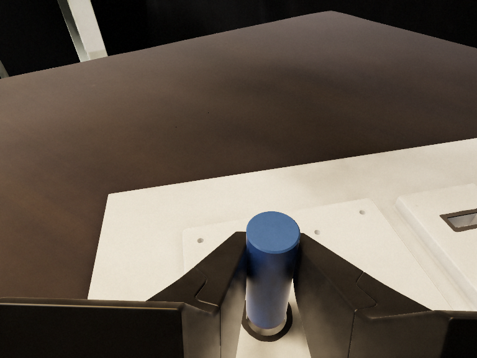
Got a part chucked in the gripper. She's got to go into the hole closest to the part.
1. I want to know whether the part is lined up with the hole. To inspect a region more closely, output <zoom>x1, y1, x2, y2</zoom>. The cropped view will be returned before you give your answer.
<zoom>160, 168, 350, 358</zoom>
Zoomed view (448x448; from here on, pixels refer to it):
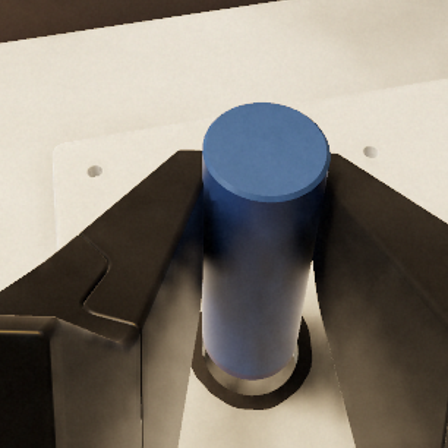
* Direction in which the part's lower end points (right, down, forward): [0.02, 0.76, 0.66]
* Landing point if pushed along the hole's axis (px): [248, 354]
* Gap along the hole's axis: 7.9 mm
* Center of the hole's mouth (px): [249, 345]

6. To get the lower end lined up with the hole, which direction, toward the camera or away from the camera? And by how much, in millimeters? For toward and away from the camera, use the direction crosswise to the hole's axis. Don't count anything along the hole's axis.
1.6 mm away

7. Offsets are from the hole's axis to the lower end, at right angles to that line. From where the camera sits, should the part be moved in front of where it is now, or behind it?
behind

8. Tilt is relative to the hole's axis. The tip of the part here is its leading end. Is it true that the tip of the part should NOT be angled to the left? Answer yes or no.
yes
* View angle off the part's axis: 26.4°
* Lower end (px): [249, 333]
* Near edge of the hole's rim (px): [248, 395]
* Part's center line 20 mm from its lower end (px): [255, 270]
